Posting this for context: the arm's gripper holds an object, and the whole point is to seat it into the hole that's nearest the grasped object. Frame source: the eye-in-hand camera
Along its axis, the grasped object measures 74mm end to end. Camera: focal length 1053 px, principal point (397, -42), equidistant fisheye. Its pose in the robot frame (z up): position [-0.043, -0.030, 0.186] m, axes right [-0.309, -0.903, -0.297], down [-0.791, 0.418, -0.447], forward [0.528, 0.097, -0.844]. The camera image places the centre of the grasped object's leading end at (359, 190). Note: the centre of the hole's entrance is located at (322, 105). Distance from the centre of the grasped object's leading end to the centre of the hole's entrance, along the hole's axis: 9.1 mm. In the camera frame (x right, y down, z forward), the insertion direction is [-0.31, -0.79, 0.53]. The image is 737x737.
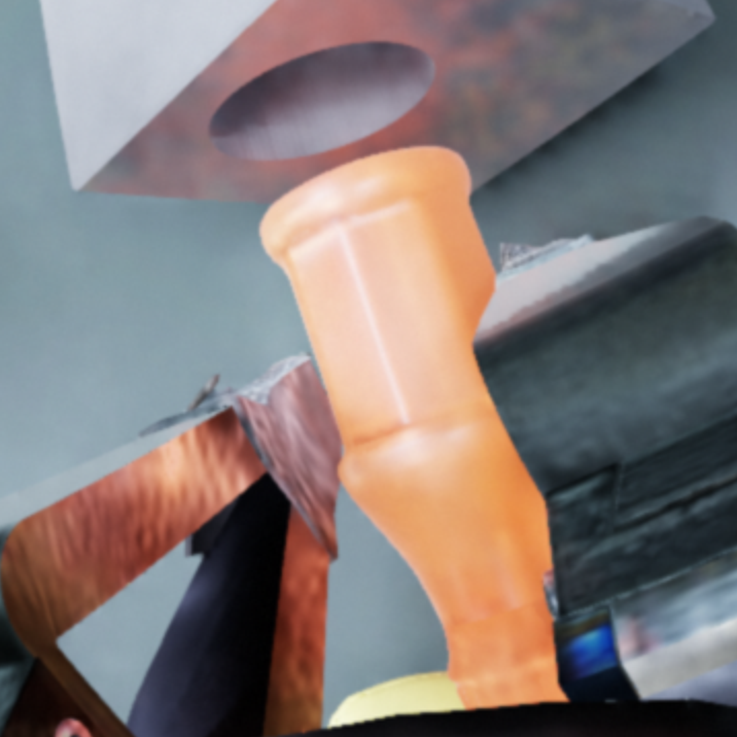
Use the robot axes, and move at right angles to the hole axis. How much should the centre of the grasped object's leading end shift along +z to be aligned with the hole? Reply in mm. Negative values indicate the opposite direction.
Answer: 11
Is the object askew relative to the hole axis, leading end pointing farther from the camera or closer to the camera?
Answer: closer
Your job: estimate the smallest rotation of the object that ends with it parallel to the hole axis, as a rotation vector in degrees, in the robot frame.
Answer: [0, 4, 0]
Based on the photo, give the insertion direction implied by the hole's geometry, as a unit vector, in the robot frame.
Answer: [1.00, 0.00, 0.00]
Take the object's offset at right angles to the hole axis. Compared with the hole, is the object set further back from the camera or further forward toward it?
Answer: Further back
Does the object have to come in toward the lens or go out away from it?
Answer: in
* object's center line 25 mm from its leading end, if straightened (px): (416, 356)
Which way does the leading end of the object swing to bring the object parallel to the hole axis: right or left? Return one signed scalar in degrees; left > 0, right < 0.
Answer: -1
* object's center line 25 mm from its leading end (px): (420, 357)
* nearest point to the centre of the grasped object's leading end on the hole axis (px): (342, 165)
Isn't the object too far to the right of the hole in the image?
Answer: Yes
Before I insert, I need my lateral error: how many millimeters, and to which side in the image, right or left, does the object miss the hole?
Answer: 1 mm, right
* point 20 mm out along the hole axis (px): (367, 240)
